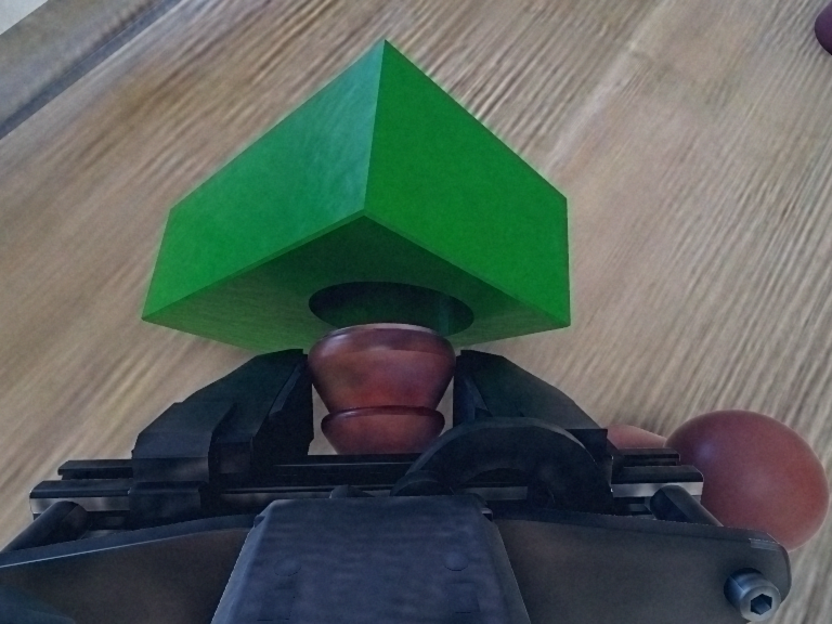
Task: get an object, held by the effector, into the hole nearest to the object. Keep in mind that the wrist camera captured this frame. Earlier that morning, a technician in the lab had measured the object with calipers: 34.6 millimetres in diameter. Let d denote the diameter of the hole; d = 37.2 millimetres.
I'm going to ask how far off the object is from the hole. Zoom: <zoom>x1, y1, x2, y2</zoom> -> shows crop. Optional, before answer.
<zoom>210, 190, 540, 520</zoom>
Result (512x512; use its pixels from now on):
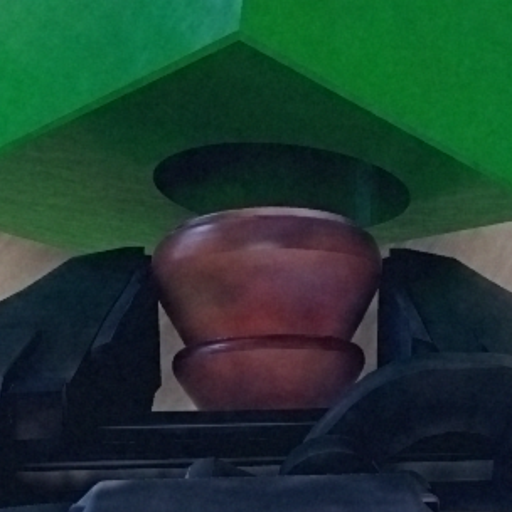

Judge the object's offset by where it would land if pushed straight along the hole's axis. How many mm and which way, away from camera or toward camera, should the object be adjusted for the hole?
8 mm toward the camera.

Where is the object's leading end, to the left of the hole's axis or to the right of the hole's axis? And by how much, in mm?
Left, 2 mm

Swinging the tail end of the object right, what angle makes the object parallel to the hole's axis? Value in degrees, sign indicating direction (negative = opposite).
-6.6

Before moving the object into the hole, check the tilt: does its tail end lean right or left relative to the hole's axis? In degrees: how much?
Right, 6.6 degrees

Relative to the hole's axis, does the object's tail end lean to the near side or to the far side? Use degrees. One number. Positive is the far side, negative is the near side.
0.3

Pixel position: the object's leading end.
x=266, y=236

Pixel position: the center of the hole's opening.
x=282, y=193

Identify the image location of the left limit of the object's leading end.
x=168, y=237

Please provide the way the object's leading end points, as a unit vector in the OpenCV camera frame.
[-0.04, -0.94, 0.33]

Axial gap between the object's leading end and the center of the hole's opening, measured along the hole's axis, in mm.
4 mm

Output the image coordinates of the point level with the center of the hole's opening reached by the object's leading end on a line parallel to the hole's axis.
x=269, y=208
